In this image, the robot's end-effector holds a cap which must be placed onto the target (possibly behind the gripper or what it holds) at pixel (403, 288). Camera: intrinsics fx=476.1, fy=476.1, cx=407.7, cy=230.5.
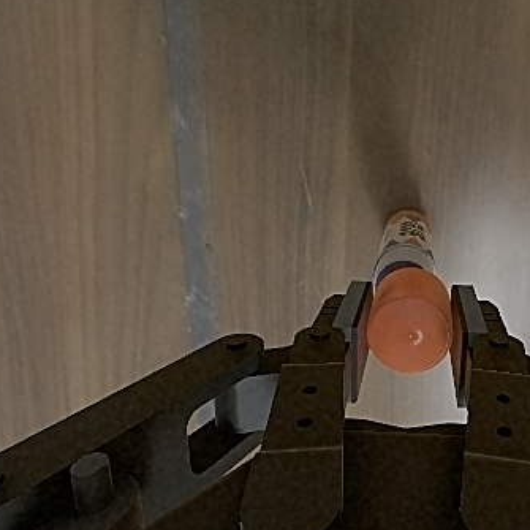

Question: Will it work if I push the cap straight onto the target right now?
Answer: No. Move the cap 3.3 mm left and 1.9 mm away from the camera. Then guide it straight on.
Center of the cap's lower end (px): (411, 304)
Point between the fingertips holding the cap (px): (410, 318)
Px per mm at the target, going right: 2.5
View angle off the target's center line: 20.3°
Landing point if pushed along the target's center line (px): (412, 284)
